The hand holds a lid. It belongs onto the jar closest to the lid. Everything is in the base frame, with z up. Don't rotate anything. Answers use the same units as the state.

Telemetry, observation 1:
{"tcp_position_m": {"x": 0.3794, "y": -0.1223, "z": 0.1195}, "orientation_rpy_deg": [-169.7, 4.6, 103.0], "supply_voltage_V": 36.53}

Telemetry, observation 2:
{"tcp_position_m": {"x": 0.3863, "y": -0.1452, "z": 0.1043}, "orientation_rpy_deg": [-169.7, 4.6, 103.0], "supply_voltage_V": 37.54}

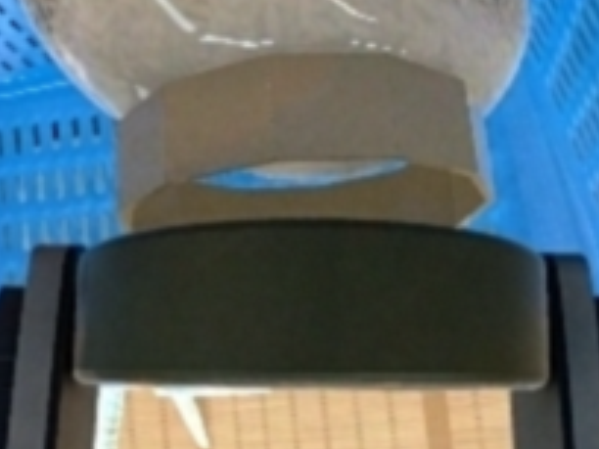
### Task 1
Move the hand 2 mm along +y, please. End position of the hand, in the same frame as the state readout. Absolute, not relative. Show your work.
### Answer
Now at {"x": 0.3863, "y": -0.1452, "z": 0.1043}
Move by {"x": 0.0000, "y": 0.0020, "z": 0.0000}
x: 0.3863 + 0.0000 = 0.3863
y: -0.1452 + 0.0020 = -0.1432
z: 0.1043 + 0.0000 = 0.1043
Answer: {"x": 0.3863, "y": -0.1432, "z": 0.1043}
